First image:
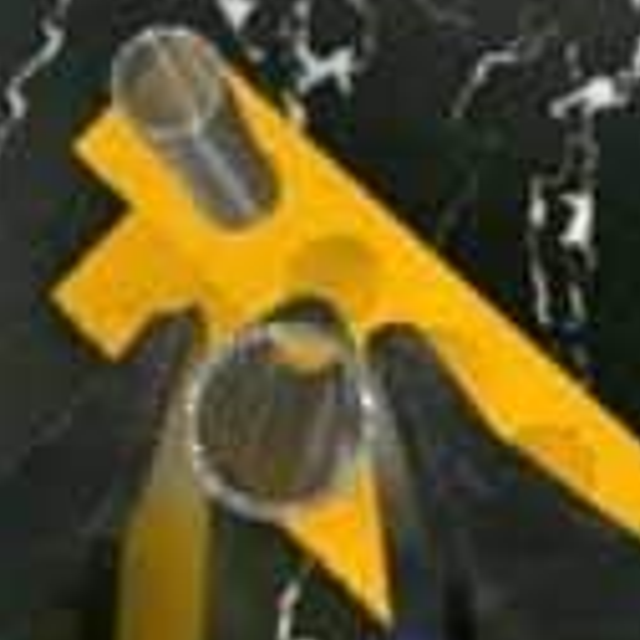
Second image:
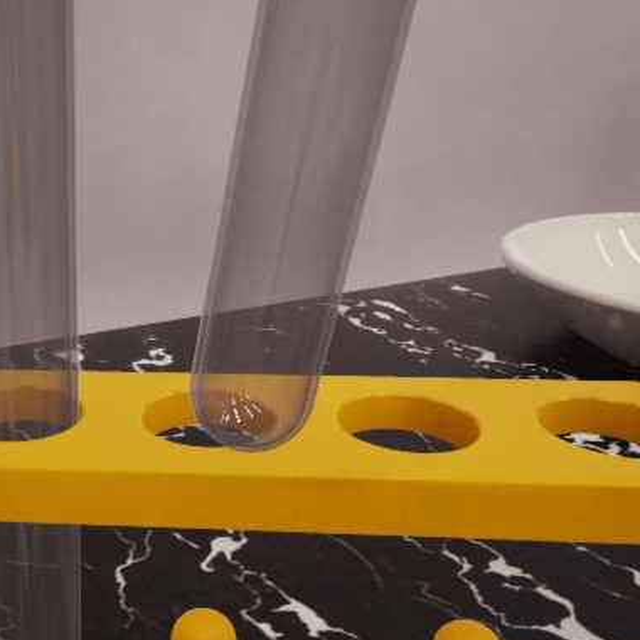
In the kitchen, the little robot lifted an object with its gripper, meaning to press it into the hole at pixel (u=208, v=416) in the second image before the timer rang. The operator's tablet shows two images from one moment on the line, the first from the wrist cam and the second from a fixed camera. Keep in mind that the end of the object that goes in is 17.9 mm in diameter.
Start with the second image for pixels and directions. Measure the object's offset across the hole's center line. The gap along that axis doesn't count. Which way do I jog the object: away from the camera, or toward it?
away
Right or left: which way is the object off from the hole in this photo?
It's off to the right.
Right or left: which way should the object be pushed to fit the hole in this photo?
It should be pushed to the left.
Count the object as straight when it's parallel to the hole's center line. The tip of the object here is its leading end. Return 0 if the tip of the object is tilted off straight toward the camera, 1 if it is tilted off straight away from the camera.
1
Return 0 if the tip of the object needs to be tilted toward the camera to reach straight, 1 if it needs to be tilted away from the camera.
0
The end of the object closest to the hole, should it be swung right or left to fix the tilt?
It should be swung right.
